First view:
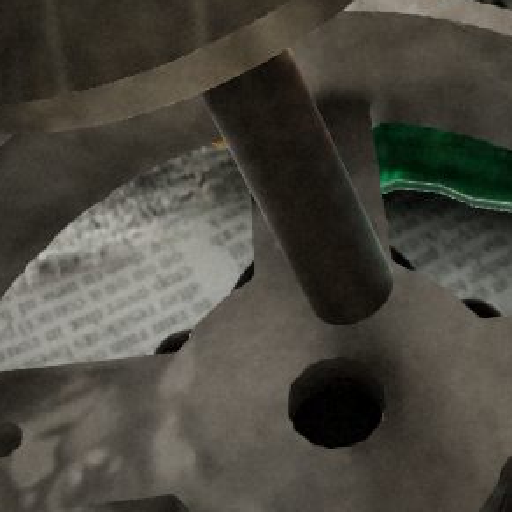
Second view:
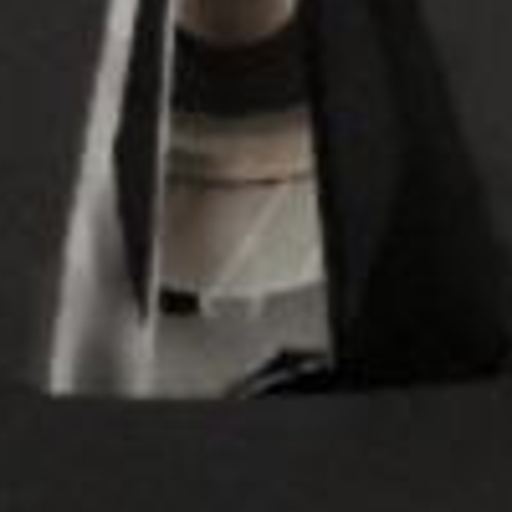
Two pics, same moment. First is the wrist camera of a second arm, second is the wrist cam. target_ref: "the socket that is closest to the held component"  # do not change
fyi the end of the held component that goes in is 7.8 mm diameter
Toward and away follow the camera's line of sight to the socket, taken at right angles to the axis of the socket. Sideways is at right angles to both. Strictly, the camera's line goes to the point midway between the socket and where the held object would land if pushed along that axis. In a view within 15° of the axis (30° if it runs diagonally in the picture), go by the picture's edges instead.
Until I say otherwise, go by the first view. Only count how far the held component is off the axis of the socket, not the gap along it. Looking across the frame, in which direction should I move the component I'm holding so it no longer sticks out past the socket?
To the left.
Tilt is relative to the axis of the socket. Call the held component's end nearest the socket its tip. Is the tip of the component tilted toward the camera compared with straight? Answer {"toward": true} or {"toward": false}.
{"toward": true}
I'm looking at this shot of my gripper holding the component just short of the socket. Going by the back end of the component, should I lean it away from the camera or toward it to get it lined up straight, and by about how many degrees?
Toward the camera, 6°
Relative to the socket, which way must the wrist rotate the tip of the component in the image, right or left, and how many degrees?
Left, 16 degrees
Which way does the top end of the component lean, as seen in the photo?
Left
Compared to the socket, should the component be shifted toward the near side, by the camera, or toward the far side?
Toward the near side, 7.9 mm.
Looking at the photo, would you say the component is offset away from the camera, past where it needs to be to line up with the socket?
Yes
